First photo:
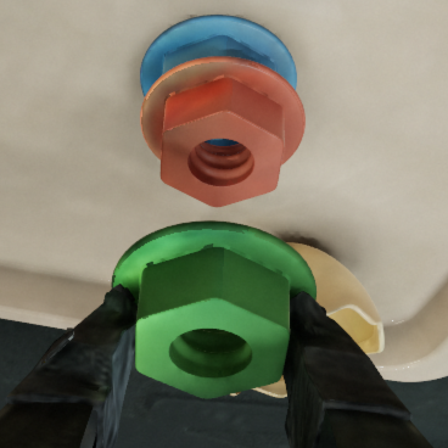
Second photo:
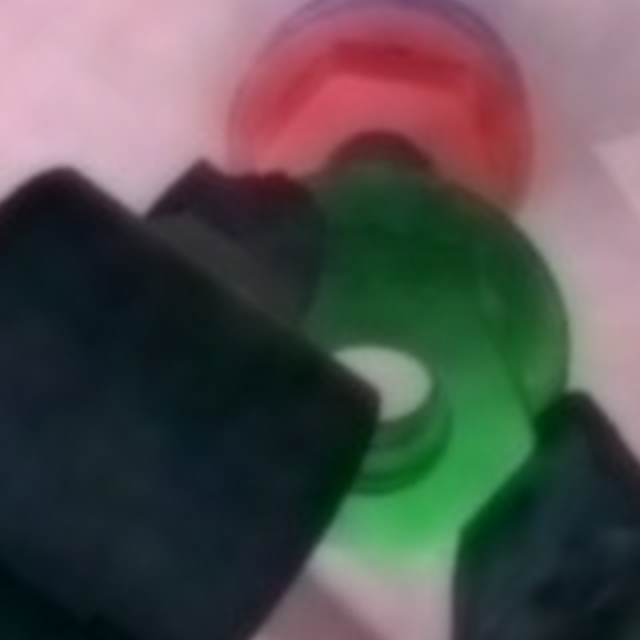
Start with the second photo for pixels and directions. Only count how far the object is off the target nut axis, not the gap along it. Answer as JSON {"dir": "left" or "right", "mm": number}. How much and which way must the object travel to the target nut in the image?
{"dir": "right", "mm": 1.1}

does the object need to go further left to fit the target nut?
no

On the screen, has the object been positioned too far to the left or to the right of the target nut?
It has been positioned too far to the left.

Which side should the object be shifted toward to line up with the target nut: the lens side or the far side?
the lens side
